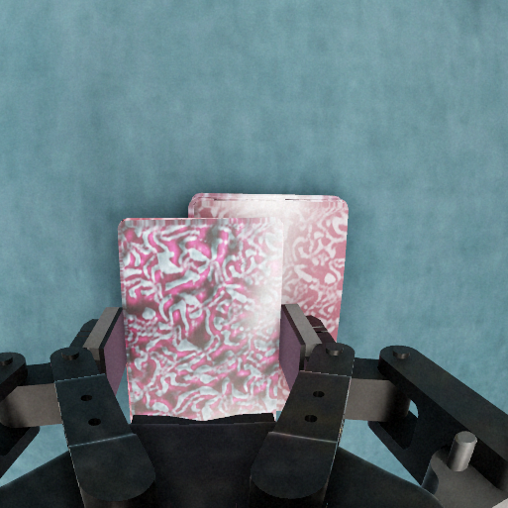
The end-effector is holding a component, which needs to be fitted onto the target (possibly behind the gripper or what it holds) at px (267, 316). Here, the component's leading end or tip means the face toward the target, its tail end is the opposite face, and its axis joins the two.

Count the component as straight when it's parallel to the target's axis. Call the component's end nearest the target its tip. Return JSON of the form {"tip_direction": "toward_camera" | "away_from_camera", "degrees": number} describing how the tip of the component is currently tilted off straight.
{"tip_direction": "away_from_camera", "degrees": 2}

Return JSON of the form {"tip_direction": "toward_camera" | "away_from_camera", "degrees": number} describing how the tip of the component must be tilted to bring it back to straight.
{"tip_direction": "toward_camera", "degrees": 2}

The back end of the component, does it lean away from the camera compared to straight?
No

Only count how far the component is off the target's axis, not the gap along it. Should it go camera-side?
Yes.

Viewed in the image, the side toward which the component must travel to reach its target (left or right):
Right

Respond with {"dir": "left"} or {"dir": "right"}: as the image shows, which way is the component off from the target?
{"dir": "left"}

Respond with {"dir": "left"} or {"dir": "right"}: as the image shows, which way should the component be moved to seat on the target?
{"dir": "right"}
